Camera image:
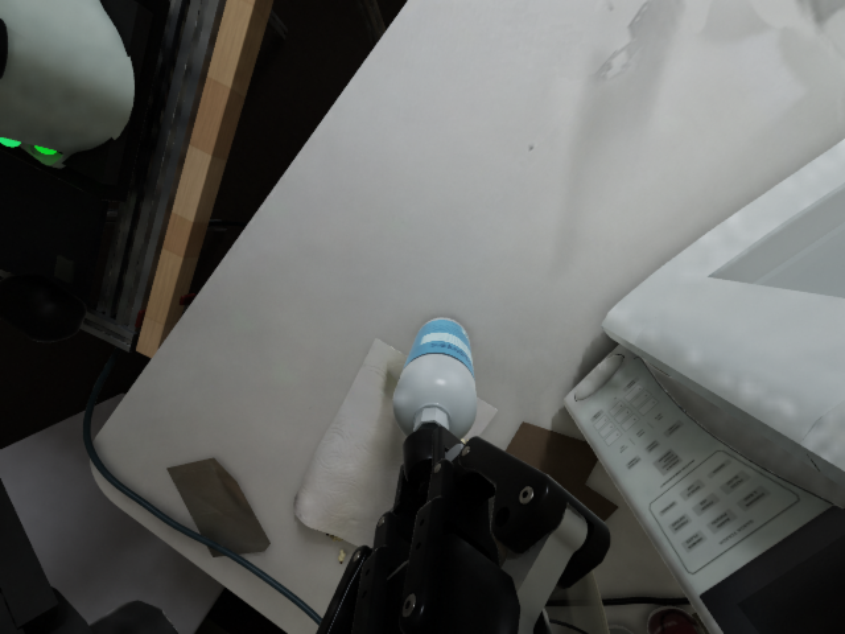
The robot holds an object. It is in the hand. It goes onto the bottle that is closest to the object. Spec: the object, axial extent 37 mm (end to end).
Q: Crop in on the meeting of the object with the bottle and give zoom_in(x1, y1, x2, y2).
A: zoom_in(340, 380, 480, 520)
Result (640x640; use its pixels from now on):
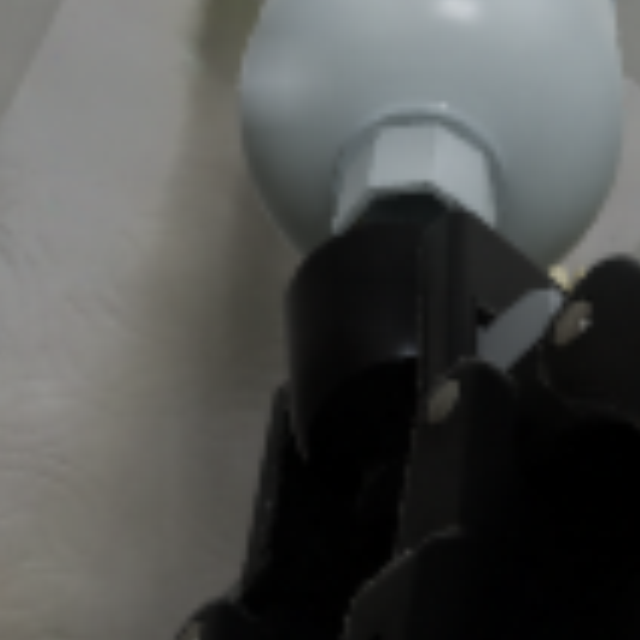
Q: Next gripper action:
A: Tilt the object's rear end 13.6 degrees left and 6.7 degrees towards the camera, pivoting on its leading end. Move the object 0.28 cm right and 0.20 cm towards the camera. Then push it straight on.
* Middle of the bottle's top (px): (411, 252)
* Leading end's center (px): (384, 299)
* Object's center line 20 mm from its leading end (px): (406, 420)
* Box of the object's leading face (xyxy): [280, 215, 486, 379]
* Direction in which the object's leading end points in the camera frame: [-0.13, -0.36, 0.92]
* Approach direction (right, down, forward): [0.10, -0.23, 0.97]
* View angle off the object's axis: 43.5 degrees
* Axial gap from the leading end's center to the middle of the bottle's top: 0.87 cm
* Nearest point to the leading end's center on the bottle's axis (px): (407, 290)
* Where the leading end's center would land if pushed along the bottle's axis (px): (390, 261)
